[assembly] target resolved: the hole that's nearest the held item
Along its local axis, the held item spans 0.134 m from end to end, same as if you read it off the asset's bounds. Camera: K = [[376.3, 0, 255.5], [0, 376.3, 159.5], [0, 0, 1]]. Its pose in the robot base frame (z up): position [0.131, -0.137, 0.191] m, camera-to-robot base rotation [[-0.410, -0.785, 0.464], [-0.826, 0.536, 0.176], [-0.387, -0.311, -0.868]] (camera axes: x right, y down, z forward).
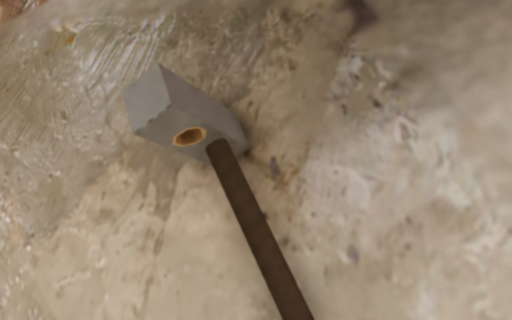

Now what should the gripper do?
Swing the held item's rear end 4.7° left and 8.1° to the near side, pivoting on its leading end. Move the held item 11.2 mm left. Then push it straight in.
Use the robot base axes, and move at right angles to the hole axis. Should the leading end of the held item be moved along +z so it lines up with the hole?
Yes
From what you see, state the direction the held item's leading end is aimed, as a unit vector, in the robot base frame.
[0.99, -0.05, 0.16]
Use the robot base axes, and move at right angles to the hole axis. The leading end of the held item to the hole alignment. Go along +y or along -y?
+y
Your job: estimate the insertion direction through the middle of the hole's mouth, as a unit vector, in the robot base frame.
[1.00, -0.07, 0.00]
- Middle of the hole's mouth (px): (189, 137)
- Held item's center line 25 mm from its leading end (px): (236, 187)
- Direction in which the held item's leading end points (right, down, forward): [-0.43, -0.85, 0.31]
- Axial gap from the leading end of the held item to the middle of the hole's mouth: 9.1 mm
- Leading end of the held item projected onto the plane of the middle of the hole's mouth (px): (210, 129)
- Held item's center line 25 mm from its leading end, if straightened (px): (231, 187)
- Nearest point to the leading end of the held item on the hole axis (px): (194, 151)
